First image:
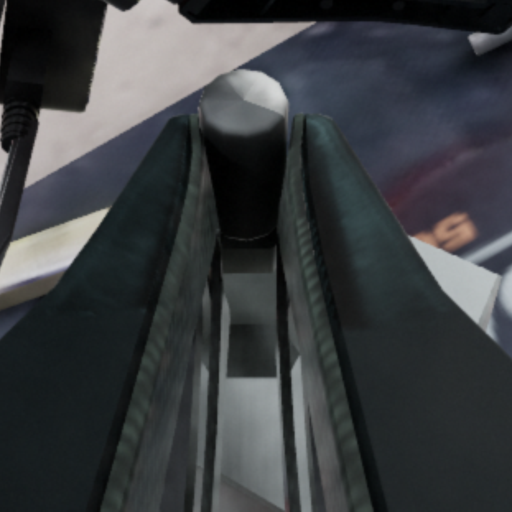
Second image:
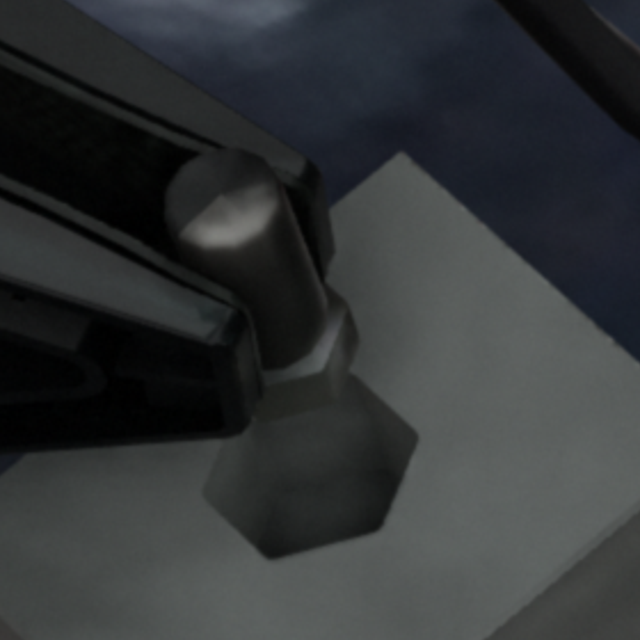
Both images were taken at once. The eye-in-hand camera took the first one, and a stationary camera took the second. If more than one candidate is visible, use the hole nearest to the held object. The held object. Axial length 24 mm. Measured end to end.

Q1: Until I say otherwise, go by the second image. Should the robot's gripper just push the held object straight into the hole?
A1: Yes. It's lined up and straight, so guide it straight in.
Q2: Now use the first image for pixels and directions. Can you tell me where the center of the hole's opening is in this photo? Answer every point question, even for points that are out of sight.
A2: (247, 319)
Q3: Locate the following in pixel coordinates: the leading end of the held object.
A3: (245, 239)
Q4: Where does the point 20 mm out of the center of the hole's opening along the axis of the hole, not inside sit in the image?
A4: (244, 223)
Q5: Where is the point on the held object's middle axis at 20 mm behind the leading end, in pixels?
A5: (245, 125)
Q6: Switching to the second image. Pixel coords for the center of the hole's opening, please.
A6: (310, 465)
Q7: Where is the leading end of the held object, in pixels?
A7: (289, 365)
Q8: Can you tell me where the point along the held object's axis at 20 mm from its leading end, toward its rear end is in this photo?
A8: (229, 224)
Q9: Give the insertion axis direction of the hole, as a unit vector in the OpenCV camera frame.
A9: [0.22, 0.54, 0.81]
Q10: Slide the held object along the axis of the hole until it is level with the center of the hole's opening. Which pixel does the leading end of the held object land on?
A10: (328, 468)
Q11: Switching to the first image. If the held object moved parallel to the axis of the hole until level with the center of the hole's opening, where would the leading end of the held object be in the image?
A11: (247, 308)
